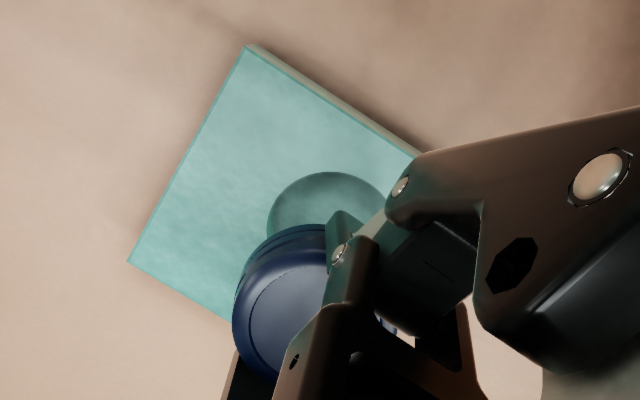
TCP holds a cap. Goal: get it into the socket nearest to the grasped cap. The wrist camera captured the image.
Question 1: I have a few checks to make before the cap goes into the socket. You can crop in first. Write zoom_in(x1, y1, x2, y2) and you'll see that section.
zoom_in(170, 60, 500, 390)
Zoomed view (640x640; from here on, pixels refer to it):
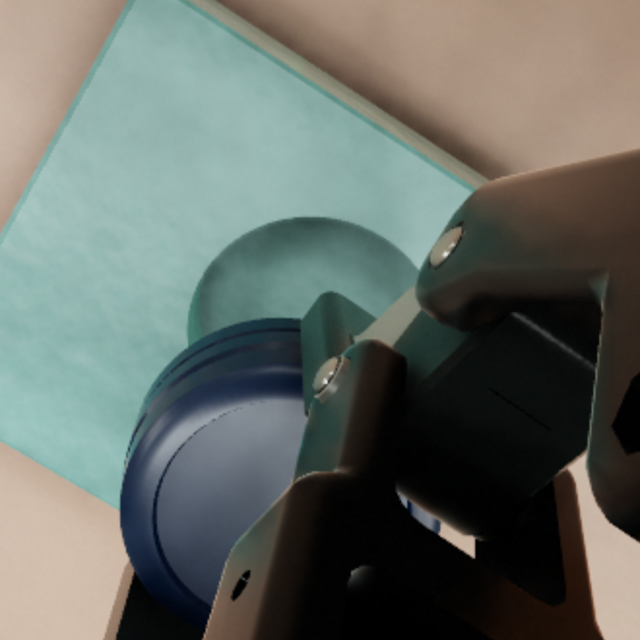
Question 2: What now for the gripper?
Tilt the cap's back end 7 deg to the left and 4 deg away from the viewer, pivoting on its leading end. Move the cap 2.2 mm to the right and 7.1 mm toward the viewer. Then push it straight in.
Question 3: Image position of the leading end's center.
(277, 452)
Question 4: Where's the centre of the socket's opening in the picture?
(312, 339)
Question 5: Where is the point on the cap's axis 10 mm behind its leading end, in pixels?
(280, 483)
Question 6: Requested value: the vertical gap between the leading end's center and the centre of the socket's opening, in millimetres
30.1
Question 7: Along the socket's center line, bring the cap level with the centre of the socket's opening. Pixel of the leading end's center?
(294, 371)
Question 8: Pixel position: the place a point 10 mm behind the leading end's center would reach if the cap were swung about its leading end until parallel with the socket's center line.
(270, 486)
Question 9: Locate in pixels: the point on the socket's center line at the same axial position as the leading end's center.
(299, 415)
